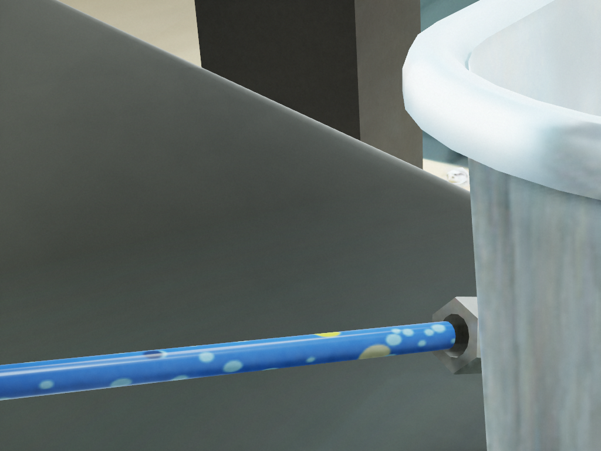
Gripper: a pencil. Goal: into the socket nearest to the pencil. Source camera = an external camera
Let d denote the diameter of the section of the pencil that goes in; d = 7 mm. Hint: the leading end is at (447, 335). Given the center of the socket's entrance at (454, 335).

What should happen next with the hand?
Tilt the pencil's back end 4.1 deg toward the top of the picture and 4.6 deg nearer to the camera, pivoting on its leading end. Then slide it straight in.
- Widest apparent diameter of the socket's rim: 44 px
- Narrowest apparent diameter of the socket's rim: 29 px
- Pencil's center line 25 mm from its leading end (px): (364, 343)
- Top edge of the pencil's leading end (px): (446, 321)
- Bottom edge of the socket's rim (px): (454, 357)
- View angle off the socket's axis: 47.1 deg
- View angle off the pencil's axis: 52.1 deg
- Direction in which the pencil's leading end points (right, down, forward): [0.85, -0.04, 0.52]
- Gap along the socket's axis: 2.1 mm
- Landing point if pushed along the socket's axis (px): (453, 335)
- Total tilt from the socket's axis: 6.2 deg
